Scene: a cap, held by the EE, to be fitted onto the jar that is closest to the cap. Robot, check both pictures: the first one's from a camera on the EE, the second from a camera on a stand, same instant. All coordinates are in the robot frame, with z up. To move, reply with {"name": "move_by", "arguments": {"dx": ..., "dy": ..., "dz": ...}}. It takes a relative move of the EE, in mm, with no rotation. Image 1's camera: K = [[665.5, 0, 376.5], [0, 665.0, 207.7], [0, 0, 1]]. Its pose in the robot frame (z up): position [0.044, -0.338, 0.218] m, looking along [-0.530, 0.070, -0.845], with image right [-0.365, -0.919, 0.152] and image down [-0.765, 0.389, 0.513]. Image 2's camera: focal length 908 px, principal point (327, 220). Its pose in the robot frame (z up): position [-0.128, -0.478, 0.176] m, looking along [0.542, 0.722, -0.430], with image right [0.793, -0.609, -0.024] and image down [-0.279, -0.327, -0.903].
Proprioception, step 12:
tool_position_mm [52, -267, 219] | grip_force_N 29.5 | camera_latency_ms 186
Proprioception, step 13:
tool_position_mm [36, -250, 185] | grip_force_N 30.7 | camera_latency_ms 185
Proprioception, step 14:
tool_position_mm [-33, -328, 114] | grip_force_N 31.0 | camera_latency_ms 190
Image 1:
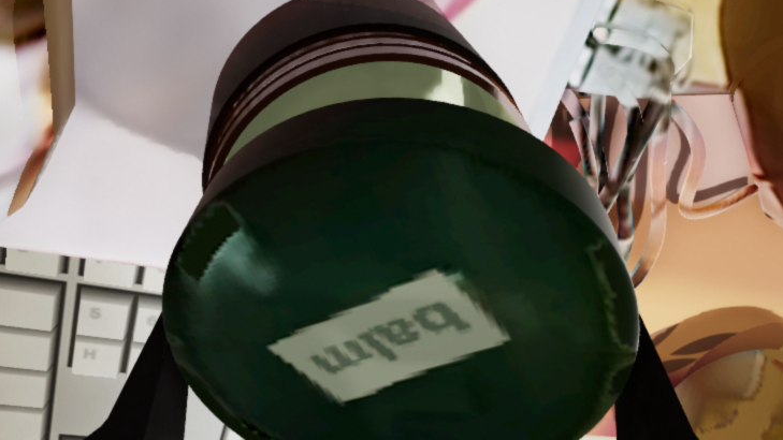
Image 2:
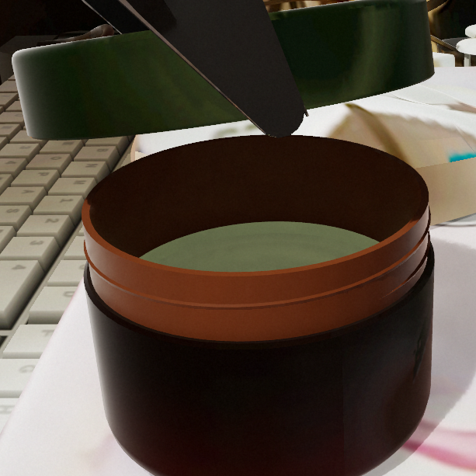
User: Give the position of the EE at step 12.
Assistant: [52, -267, 219]
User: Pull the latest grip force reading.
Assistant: 31.0 N
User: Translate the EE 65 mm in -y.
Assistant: {"name": "move_by", "arguments": {"dx": 0, "dy": -65, "dz": 0}}
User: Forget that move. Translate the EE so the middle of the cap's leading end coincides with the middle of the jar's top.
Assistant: {"name": "move_by", "arguments": {"dx": 3, "dy": -1, "dz": -21}}
